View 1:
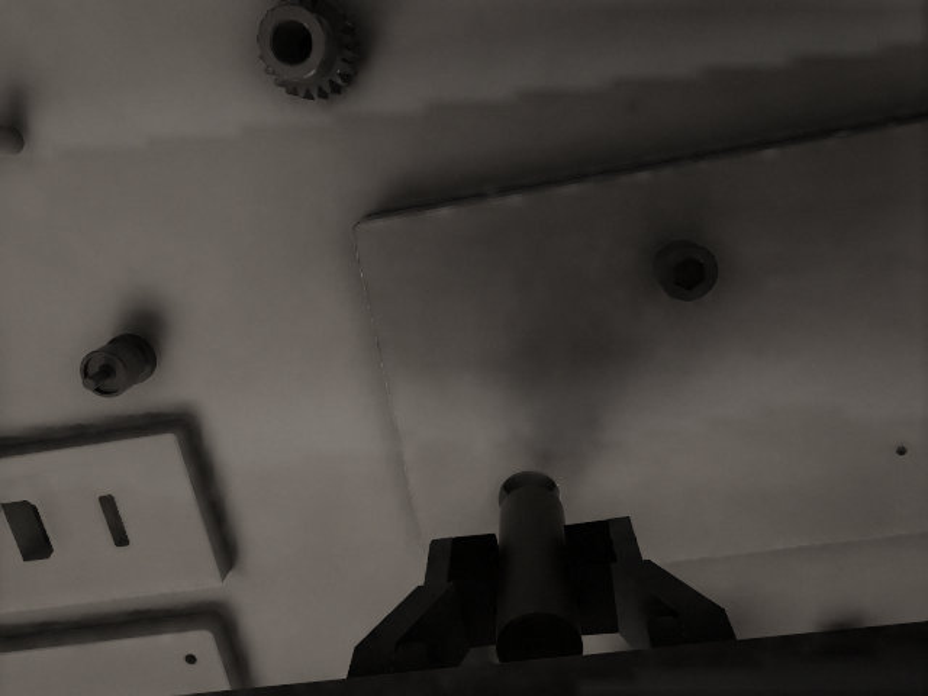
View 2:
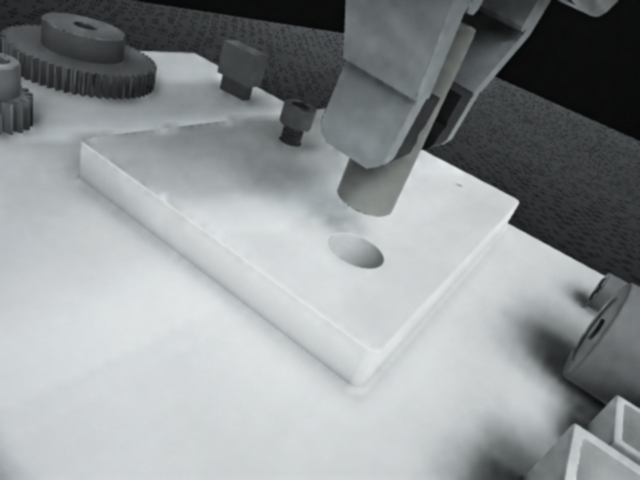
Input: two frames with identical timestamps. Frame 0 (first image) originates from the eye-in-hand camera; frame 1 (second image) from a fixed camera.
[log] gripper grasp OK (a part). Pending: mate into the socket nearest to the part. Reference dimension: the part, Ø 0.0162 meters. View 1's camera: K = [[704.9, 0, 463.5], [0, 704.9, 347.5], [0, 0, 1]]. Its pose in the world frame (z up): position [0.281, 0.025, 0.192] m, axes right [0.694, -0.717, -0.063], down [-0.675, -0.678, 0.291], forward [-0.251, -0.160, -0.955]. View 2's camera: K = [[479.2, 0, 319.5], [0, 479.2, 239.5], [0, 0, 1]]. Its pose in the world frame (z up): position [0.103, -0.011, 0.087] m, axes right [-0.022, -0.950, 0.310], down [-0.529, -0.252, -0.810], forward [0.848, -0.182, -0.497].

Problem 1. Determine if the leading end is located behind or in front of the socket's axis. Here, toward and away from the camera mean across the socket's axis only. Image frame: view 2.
behind
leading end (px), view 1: [531, 513]
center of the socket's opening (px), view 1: [529, 499]
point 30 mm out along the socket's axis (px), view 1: [533, 563]
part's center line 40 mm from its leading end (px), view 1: [537, 619]
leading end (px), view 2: [364, 201]
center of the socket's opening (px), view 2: [356, 249]
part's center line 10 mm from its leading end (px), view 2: [377, 169]
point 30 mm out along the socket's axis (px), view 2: [397, 155]
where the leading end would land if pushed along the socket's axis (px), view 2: [347, 242]
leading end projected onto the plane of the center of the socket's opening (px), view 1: [530, 487]
